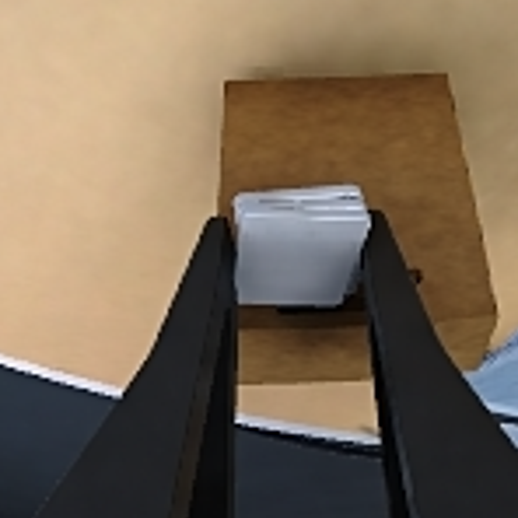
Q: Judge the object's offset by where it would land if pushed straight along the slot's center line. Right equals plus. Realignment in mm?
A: 9.5 mm
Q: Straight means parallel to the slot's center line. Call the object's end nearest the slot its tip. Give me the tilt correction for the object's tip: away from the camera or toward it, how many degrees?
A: Toward the camera, 4°
